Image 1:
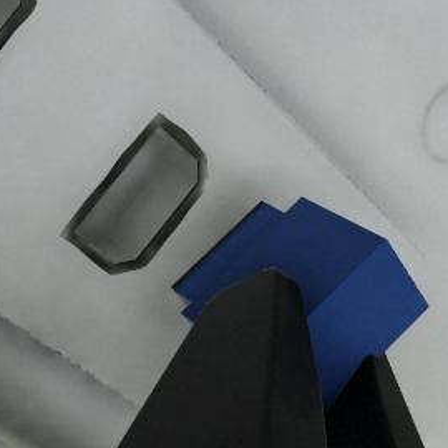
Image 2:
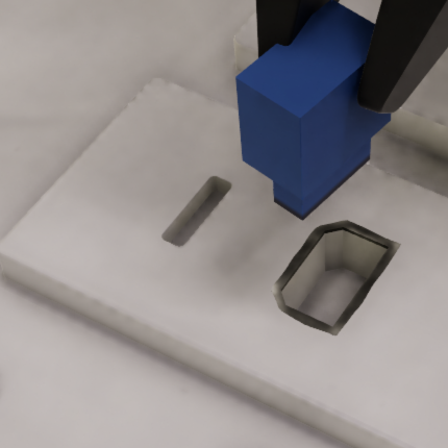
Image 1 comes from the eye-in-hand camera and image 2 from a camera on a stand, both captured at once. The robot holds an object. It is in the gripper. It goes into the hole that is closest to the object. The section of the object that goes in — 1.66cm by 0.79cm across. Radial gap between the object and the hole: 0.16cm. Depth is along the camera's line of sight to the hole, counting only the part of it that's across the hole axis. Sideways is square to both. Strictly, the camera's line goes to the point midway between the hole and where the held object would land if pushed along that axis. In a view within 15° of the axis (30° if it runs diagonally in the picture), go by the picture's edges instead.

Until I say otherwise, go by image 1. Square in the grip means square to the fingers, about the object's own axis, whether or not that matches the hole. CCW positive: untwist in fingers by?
+14.2°
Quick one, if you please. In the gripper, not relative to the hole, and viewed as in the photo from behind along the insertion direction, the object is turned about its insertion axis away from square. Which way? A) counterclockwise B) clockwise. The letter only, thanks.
B
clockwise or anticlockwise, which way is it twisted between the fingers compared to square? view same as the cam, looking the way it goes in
clockwise
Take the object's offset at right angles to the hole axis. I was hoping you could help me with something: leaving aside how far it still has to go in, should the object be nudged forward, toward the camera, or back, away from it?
forward
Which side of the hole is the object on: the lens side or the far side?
the far side
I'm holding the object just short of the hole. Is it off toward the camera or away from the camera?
It's off away from the camera.
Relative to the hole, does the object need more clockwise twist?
No.
